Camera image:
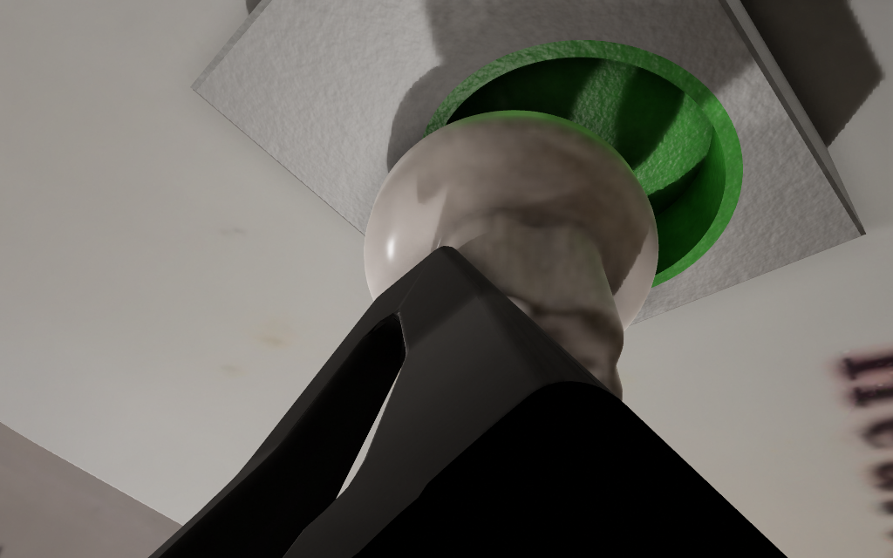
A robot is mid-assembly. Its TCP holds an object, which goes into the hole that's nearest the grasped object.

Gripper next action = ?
Swing the object's tail end 8 degrees left and 13 degrees to the far side, pivoting on its leading end. Move the object 10 mm right and 6 mm to the near side. Then push it straight in.
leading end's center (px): [507, 246]
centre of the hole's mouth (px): [569, 194]
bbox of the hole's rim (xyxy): [429, 57, 725, 293]
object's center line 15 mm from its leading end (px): [511, 292]
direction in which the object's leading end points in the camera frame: [0.03, -0.54, 0.84]
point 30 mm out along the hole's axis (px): [562, 318]
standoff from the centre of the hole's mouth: 9 mm
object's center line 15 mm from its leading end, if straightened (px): [497, 307]
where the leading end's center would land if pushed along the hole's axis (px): [512, 215]
